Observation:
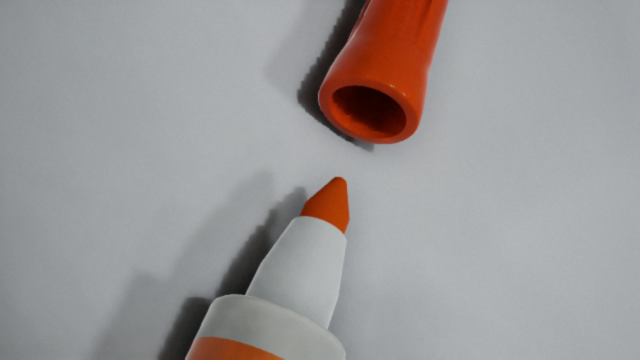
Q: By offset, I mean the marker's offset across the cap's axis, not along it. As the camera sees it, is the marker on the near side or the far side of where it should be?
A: the near side

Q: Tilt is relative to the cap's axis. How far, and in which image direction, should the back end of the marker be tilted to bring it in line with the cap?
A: 2° to the right

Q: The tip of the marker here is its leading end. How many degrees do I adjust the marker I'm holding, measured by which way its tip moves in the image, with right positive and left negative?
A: -2°
